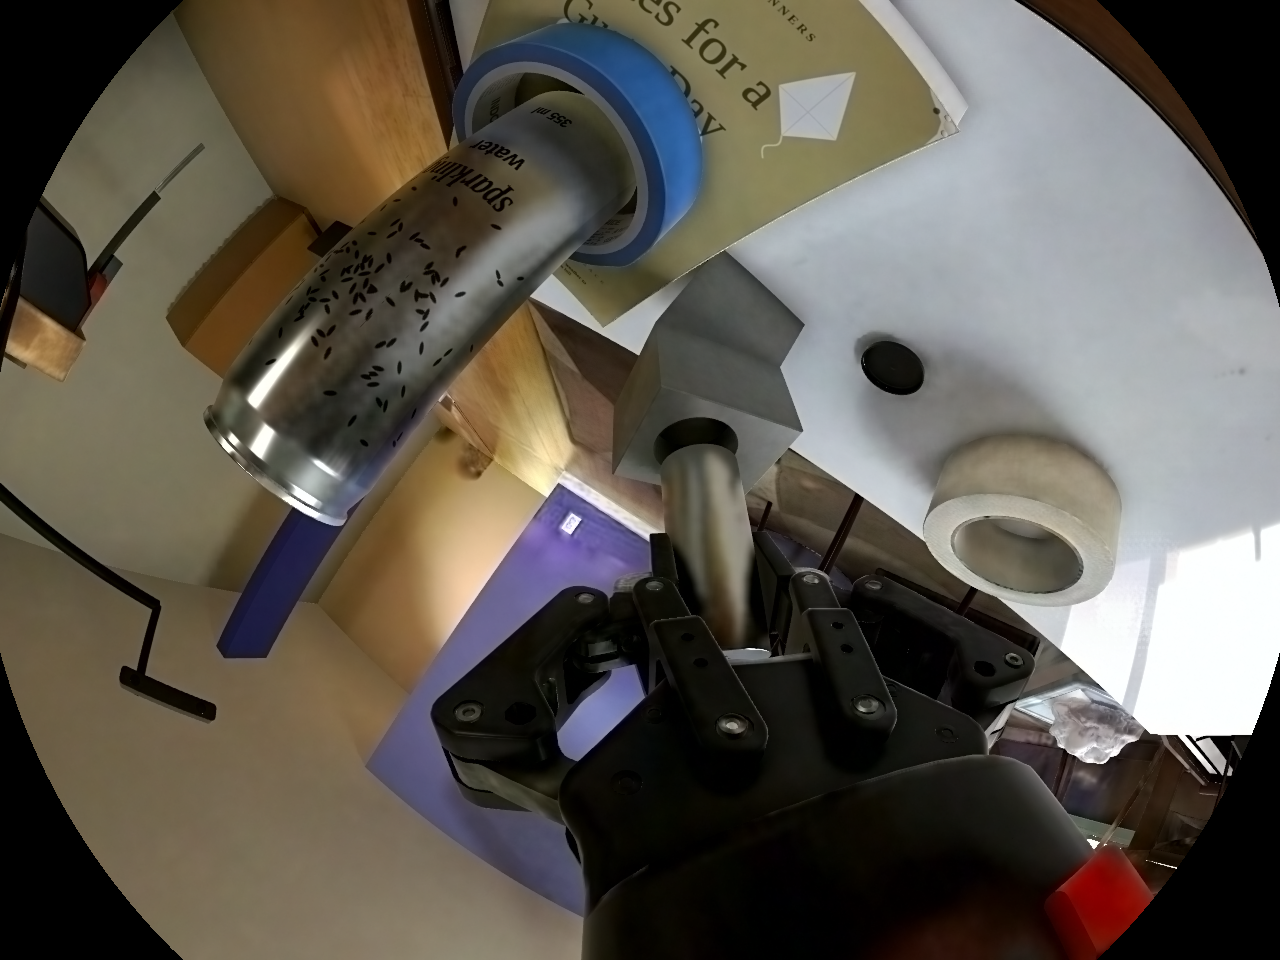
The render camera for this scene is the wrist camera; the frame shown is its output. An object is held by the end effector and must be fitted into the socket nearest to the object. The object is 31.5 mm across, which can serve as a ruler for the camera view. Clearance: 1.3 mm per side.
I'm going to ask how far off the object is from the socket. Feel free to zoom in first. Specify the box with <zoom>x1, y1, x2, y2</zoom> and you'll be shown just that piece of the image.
<zoom>460, 370, 810, 720</zoom>
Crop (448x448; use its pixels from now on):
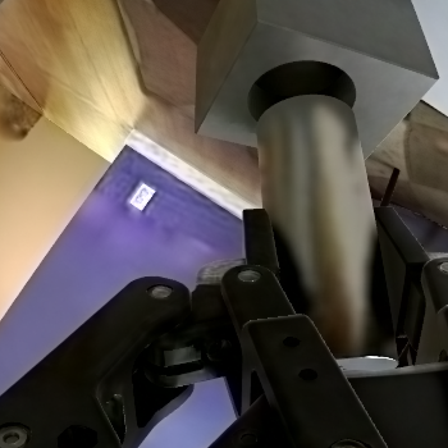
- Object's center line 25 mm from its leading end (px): x=315, y=195
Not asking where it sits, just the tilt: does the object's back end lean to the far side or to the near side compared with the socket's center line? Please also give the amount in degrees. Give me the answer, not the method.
3 deg to the far side
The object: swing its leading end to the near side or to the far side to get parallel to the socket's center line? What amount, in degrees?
3 deg to the far side
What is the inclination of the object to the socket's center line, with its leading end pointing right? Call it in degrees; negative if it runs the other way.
-1
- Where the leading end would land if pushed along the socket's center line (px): x=304, y=114
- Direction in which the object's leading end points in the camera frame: [-0.04, -0.81, 0.58]
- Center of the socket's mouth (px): x=302, y=99
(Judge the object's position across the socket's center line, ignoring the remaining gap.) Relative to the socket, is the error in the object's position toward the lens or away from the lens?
Away from the lens
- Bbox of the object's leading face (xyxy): [256, 94, 355, 154]
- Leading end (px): x=306, y=126
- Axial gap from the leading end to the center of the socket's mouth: 5.0 mm
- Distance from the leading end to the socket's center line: 7.2 mm
